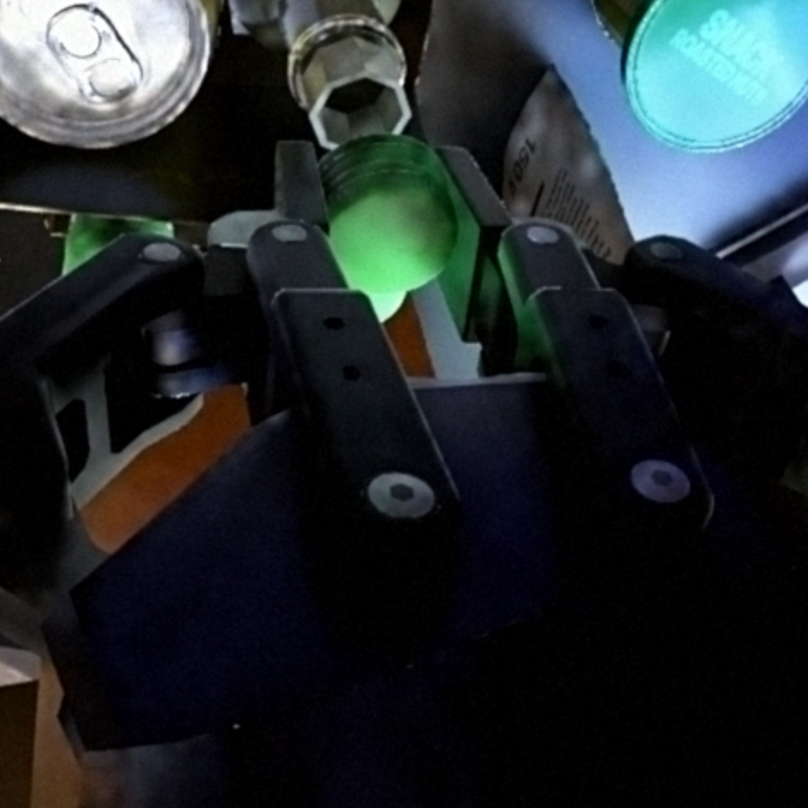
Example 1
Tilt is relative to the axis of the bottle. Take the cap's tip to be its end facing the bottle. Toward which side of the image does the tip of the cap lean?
Right
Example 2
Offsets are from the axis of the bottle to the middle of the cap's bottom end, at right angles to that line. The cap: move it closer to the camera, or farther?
Closer
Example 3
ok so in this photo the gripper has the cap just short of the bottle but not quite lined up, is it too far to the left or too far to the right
too far to the left
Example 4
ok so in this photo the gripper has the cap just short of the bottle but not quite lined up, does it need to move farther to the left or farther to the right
farther to the right
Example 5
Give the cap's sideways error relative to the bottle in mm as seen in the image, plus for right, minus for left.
-1.0 mm
